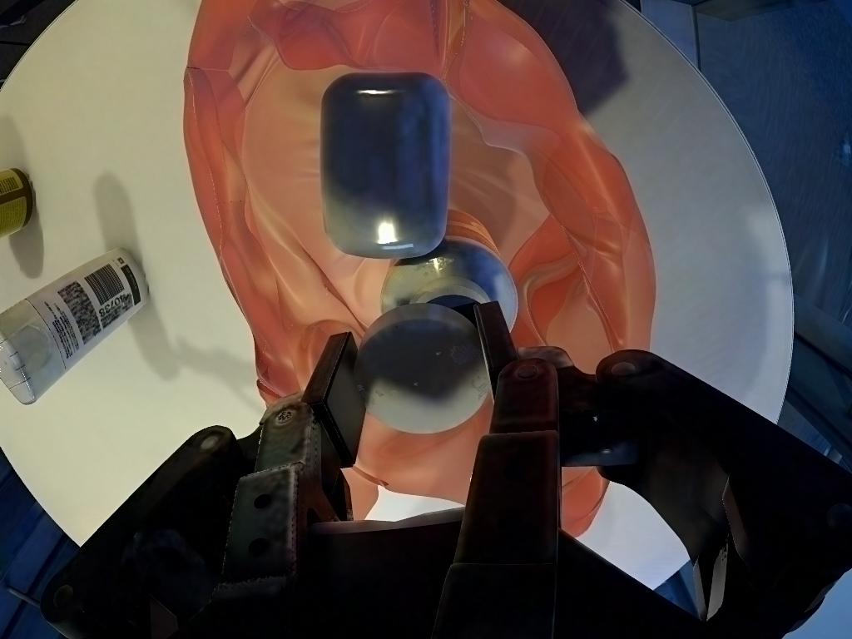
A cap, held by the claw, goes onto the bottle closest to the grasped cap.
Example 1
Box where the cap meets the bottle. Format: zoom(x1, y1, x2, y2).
zoom(290, 200, 560, 470)
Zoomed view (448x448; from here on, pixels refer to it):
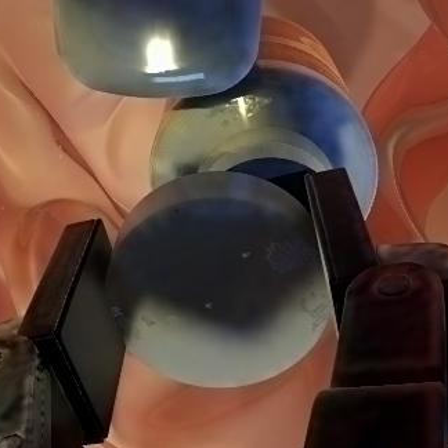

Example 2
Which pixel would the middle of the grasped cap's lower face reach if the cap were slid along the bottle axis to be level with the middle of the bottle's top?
(220, 217)

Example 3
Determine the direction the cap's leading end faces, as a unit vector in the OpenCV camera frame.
[0.00, -0.43, 0.90]

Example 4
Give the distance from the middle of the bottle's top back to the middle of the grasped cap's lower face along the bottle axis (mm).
20.7 mm

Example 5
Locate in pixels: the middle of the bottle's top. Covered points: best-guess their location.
(268, 225)

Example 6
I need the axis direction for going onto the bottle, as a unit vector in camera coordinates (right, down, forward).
[0.01, -0.44, 0.90]

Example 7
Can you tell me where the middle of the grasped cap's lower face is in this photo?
(219, 269)

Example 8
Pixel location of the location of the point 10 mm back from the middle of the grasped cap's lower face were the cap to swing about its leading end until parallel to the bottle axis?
(218, 299)

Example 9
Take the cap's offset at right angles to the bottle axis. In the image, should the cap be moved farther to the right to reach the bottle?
Yes

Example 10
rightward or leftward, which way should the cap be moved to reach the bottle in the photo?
rightward

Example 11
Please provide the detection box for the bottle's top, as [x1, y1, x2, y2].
[195, 157, 342, 286]

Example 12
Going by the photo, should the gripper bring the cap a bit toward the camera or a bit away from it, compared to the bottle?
A bit away from the camera, 2.3 mm.

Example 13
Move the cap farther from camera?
Yes

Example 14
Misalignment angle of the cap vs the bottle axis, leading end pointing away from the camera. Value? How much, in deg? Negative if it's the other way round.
0

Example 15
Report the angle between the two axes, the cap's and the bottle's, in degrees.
0 deg
